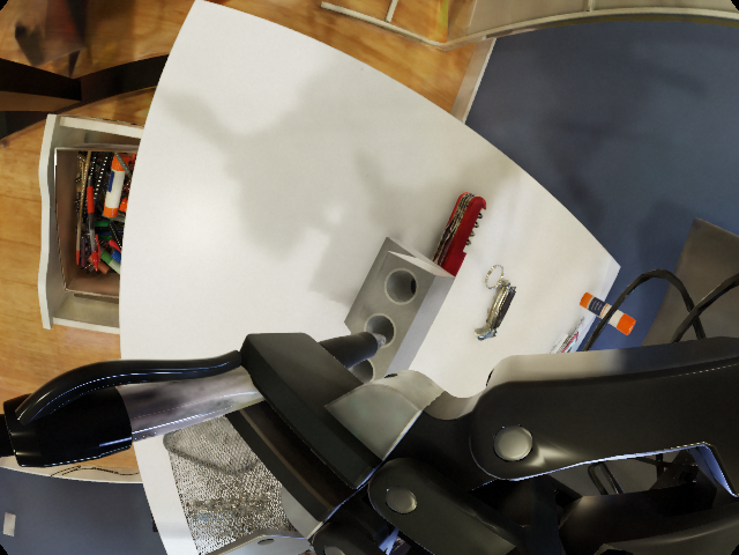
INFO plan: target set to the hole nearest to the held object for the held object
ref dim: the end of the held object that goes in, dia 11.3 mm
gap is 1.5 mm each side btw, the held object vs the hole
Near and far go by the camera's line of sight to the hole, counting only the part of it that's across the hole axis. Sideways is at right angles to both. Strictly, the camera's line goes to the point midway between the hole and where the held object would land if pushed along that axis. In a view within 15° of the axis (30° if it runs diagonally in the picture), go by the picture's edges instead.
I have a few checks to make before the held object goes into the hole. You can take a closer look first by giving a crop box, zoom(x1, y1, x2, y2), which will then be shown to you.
zoom(300, 270, 420, 390)
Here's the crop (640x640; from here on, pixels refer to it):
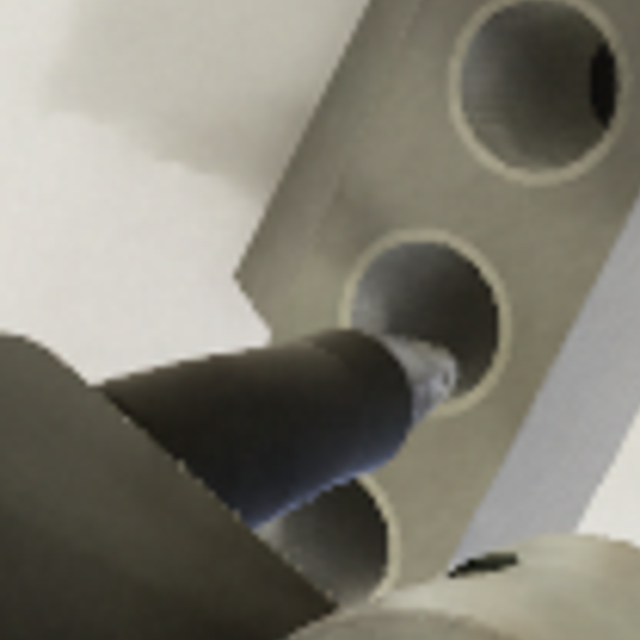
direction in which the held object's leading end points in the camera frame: [0.38, 0.06, 0.92]
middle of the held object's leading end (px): (434, 370)
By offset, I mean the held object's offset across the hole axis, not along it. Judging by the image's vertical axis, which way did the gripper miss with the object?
Down
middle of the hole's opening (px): (424, 323)
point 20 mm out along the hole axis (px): (311, 356)
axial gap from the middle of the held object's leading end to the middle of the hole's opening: 1 mm
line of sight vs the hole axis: 27 deg
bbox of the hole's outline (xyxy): [351, 240, 499, 405]
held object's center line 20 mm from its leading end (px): (342, 402)
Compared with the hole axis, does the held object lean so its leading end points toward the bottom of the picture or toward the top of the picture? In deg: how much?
0 deg
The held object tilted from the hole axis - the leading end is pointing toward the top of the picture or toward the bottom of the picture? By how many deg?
0 deg
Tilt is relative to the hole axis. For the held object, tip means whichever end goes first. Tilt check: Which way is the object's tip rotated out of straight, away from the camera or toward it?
The tip is rotated 5° away from the camera.
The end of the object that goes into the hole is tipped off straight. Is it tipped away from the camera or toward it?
away
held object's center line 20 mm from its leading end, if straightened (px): (323, 410)
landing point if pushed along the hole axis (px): (437, 369)
